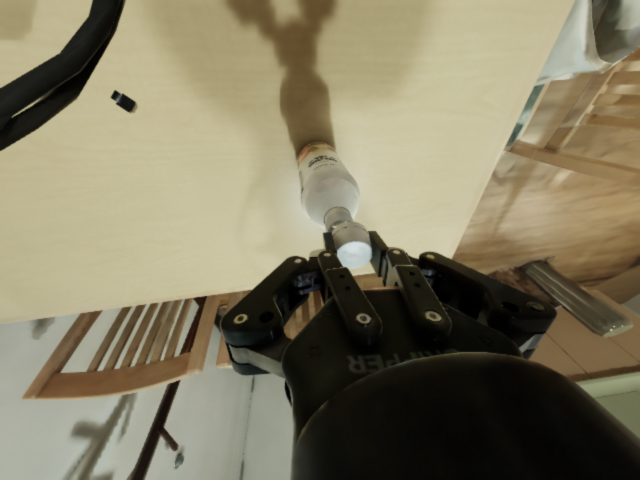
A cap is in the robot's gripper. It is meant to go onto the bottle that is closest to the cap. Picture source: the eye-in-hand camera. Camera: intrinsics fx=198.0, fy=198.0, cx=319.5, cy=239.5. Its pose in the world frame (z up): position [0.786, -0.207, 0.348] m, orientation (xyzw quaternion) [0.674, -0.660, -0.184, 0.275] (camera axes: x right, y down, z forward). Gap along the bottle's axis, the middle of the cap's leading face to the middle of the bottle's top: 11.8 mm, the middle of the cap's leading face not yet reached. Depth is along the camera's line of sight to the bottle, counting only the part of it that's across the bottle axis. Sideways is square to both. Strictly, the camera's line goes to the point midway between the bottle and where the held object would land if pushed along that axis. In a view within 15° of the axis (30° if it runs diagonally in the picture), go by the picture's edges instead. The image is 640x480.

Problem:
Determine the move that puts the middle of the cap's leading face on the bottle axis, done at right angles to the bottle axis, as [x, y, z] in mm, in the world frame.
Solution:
[-1.6, 3.8, 0.0]

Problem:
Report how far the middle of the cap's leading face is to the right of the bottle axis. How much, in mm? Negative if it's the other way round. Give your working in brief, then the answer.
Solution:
Leading end at [348, 237], bottle at [341, 231]
Gap along the axis ≈ 11.8 mm
Pushed straight on, it lands at [345, 229]
Its miss has a component of 4.6 px right
Scale that way ≈ 1.12 px/mm
Offset = 4.6 / 1.12 = 4.1 mm
Answer: 4.1

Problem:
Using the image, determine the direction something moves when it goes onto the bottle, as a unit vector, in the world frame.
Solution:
[0.00, 0.00, -1.00]

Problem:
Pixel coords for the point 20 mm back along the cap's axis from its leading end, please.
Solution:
[353, 253]

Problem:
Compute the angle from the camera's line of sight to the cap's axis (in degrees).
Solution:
39°
